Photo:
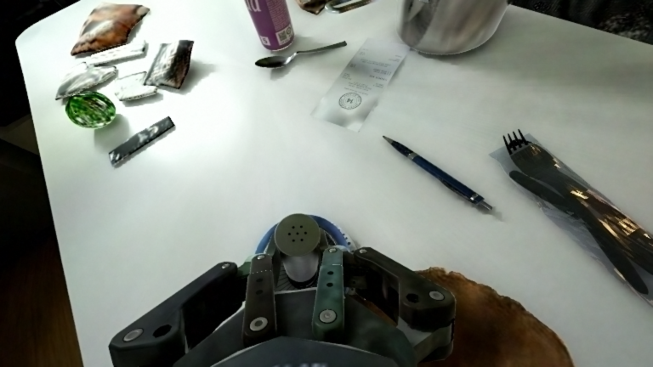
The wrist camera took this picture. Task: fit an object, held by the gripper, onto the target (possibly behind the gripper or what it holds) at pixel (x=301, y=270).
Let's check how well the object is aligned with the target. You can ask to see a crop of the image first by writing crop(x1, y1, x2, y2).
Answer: crop(230, 200, 340, 310)
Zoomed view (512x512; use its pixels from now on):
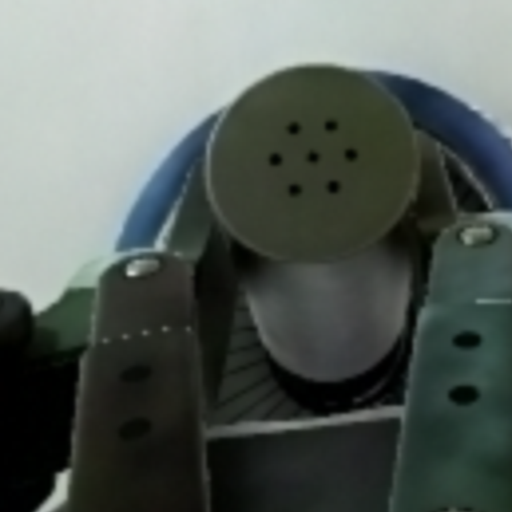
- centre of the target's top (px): (332,327)
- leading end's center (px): (331,300)
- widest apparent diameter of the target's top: 151 px
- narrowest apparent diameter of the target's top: 135 px
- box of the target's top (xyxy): [264, 255, 401, 404]
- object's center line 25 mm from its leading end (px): (326,265)
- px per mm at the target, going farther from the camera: 4.6
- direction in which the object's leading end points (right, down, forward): [-0.06, 0.57, 0.82]
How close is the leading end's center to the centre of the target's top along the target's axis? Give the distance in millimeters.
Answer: Can't tell exactly at this size: roughly 0 to 21 mm. A closer look would settle it.
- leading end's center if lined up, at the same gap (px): (326,325)
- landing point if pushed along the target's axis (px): (337,303)
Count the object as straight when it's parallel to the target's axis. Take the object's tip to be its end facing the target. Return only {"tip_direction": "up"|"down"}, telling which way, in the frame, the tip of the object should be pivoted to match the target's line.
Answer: {"tip_direction": "up"}
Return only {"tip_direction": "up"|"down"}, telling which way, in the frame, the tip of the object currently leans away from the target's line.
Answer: {"tip_direction": "down"}
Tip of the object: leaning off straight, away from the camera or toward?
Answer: Away
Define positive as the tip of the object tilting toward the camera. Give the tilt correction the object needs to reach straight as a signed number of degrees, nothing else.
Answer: 8
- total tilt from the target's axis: 14°
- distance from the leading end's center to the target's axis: 4.8 mm
